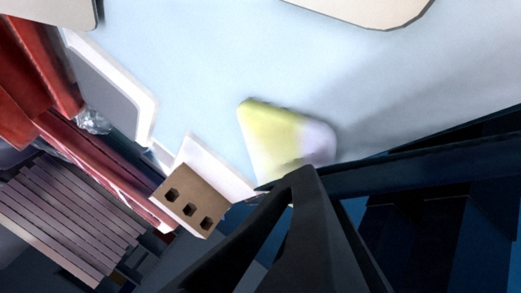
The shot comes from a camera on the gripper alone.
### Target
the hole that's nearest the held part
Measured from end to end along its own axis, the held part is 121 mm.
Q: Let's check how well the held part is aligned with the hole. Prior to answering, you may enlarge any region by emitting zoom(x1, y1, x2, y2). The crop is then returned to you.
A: zoom(150, 150, 290, 290)
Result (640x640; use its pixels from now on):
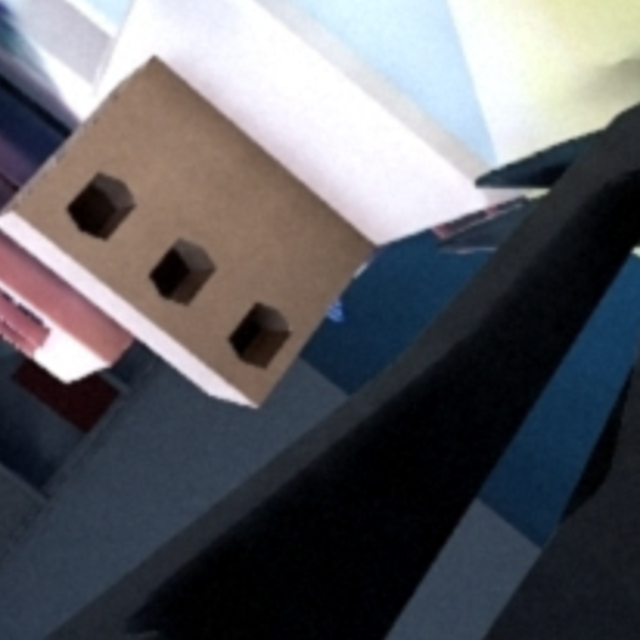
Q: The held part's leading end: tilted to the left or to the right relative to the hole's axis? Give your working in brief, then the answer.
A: Leading end at (459, 212)
10 mm back along its center line: (513, 204)
If it were straight, that would be at (498, 207)
The difference has a component of 16.7 px to the right
At about 7.96 px/mm, that's 16.7 / 7.96 = 2.1 mm
Its rear end leans asin(2.1 / 10) = 12° that way, so its leading end points to the left
So: Left
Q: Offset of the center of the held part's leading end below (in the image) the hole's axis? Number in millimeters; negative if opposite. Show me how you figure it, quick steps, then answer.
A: Leading end at (459, 212), hole at (182, 272)
Gap along the axis ≈ 140.8 mm
Pushed straight in, it lands at (179, 250)
Its miss has a component of 21.5 px toward the top of the picture
Scale that way ≈ 4.72 px/mm
Offset = 21.5 / 4.72 = 4.6 mm
So: -4.6
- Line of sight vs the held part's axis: 38 degrees
